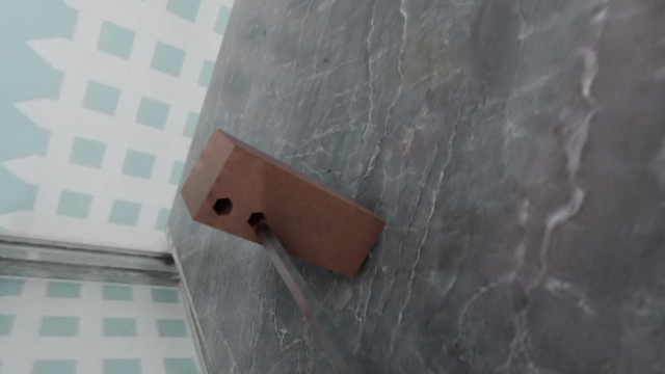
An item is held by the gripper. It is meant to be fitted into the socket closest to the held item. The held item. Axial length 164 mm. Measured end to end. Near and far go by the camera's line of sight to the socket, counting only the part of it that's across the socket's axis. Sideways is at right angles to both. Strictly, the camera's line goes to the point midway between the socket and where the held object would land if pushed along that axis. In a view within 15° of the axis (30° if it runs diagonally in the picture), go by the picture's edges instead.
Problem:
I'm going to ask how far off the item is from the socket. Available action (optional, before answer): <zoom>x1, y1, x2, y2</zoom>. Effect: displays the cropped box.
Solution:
<zoom>210, 180, 320, 290</zoom>
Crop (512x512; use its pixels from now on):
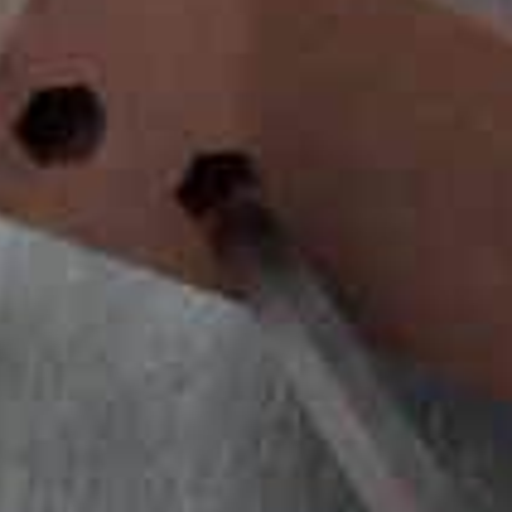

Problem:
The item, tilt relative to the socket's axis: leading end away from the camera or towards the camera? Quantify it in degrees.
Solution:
towards, 7 deg

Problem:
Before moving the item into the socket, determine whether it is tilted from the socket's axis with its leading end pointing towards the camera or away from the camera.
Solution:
towards

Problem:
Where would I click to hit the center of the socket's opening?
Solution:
[220, 189]

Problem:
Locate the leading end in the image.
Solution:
[243, 232]

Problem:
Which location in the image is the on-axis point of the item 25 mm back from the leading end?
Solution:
[388, 463]

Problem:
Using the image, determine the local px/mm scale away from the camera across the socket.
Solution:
12.7

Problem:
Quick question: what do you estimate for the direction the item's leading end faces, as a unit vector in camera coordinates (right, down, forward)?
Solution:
[-0.47, -0.46, 0.76]

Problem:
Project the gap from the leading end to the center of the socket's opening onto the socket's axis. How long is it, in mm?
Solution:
2.5 mm

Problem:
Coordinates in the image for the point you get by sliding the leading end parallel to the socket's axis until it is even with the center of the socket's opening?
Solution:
[231, 217]

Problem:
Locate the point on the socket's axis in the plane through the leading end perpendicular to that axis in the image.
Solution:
[231, 204]
